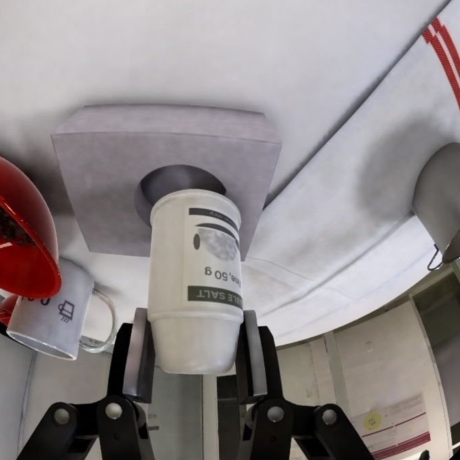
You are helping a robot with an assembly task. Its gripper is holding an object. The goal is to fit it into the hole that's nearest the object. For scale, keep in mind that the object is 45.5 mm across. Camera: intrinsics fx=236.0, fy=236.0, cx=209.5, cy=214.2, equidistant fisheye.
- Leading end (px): (195, 220)
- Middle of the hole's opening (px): (181, 206)
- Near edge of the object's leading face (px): (198, 188)
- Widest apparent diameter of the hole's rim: 96 px
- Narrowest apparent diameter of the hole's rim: 73 px
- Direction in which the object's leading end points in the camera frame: [-0.01, -0.78, 0.63]
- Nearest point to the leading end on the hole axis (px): (180, 214)
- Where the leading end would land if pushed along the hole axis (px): (195, 212)
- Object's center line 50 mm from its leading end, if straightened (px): (193, 314)
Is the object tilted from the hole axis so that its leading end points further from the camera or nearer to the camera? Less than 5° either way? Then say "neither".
Nearer
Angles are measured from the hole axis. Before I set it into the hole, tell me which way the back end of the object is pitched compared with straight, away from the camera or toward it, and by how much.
Away from the camera by 8°
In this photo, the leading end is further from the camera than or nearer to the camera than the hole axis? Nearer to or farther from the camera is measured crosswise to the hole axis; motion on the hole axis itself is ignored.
Further
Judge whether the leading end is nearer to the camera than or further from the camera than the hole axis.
Further
